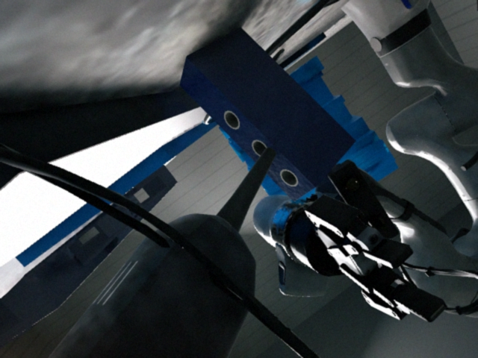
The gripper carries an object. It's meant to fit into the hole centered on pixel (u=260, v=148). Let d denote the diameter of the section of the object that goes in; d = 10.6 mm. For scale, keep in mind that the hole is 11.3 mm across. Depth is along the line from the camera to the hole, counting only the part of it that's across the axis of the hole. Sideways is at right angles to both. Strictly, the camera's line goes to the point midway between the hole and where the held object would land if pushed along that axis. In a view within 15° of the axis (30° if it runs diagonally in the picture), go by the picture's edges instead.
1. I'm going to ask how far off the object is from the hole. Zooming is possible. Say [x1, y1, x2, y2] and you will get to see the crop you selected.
[210, 90, 310, 190]
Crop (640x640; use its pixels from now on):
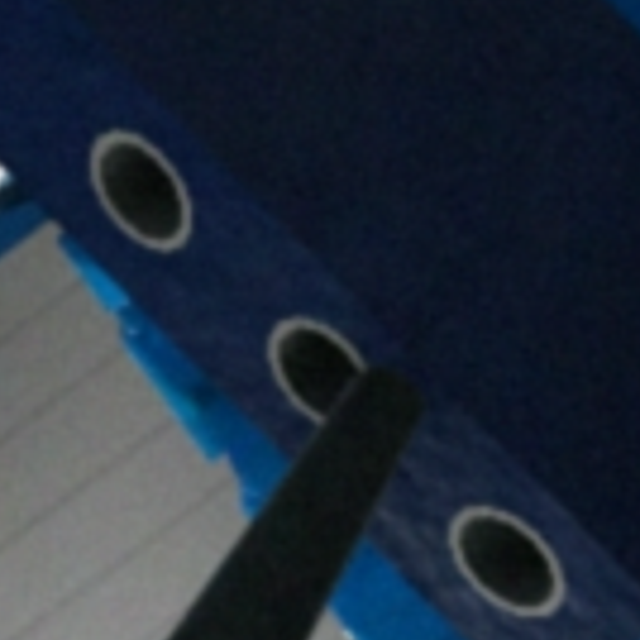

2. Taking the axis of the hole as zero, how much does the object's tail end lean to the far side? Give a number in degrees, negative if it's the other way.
-9

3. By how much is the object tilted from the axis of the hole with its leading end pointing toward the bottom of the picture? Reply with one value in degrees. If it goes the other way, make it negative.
-11

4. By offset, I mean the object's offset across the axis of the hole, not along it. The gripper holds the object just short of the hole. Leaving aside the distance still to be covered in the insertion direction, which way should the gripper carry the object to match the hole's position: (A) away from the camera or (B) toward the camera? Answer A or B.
A

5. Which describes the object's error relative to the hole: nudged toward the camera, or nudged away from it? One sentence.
It's nudged toward the camera.

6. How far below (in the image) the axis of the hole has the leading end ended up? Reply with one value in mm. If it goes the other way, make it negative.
6

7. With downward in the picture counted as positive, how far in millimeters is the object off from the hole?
+6 mm

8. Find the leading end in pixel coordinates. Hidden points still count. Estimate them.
(386, 398)

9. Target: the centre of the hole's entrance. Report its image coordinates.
(321, 375)

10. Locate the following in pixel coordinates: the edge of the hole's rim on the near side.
(347, 352)

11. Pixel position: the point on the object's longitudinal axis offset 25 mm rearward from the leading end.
(280, 574)

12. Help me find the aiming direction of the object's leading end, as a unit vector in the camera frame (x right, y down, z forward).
[0.43, -0.66, 0.61]

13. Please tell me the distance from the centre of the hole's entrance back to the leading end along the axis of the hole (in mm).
4 mm

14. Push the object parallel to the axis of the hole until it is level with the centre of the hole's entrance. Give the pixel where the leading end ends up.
(408, 378)

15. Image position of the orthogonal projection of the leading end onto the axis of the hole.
(299, 395)
